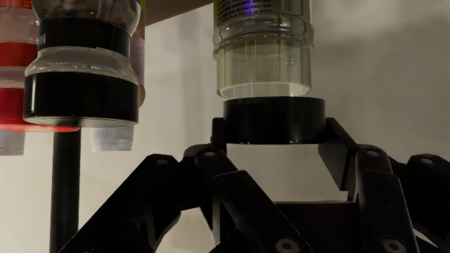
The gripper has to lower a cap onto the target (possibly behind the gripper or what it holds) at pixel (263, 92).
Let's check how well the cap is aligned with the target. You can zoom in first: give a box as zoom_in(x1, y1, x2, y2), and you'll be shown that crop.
zoom_in(150, 0, 360, 210)
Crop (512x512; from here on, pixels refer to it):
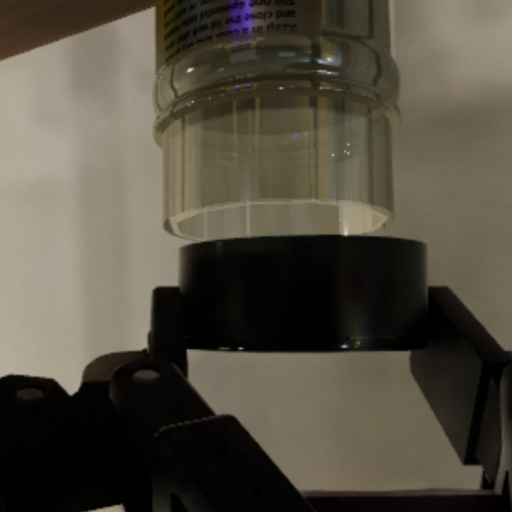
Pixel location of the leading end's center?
[299, 248]
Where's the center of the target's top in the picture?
[276, 226]
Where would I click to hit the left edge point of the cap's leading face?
[178, 250]
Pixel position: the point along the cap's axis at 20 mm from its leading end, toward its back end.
[300, 338]
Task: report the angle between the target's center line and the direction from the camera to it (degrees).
78 degrees
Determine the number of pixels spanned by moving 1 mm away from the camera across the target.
0.9
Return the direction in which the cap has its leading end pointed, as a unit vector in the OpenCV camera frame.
[0.00, -1.00, 0.02]
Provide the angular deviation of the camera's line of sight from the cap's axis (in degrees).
85 degrees
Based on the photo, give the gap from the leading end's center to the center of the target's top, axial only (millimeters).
5 mm
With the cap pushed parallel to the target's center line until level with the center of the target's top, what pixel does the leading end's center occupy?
[299, 225]
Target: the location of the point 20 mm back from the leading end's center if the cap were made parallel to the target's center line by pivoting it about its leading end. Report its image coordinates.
[301, 338]
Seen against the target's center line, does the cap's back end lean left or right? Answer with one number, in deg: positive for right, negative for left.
-1
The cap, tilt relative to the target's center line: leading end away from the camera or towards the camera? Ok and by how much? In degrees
towards, 4 degrees
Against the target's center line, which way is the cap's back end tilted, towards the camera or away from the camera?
away
